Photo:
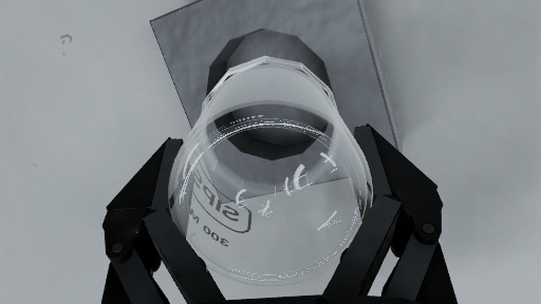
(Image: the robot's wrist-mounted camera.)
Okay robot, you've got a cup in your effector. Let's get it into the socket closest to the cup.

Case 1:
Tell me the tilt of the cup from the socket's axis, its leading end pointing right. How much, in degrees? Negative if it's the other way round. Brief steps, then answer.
Leading end at (270, 124)
50 mm back along its center line: (270, 156)
If it were straight, that would be at (239, 154)
The difference has a component of 29.3 px right
At about 2.12 px/mm, that's 29.3 / 2.12 = 13.8 mm
Its tail end leans asin(13.8 / 50) = 16° that way, so its leading end points left
Answer: -16
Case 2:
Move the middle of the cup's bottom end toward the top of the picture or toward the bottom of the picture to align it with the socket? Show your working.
Leading end at (270, 124), socket at (267, 97)
Gap along the axis ≈ 10.8 mm
Pushed straight in, it lands at (275, 120)
Its miss has a component of 21.5 px toward the bottom of the picture
Scale that way ≈ 1.67 px/mm
Offset = 21.5 / 1.67 = 12.9 mm
Answer: up
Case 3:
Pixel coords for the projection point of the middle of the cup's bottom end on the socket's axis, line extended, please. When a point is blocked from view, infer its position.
(261, 101)
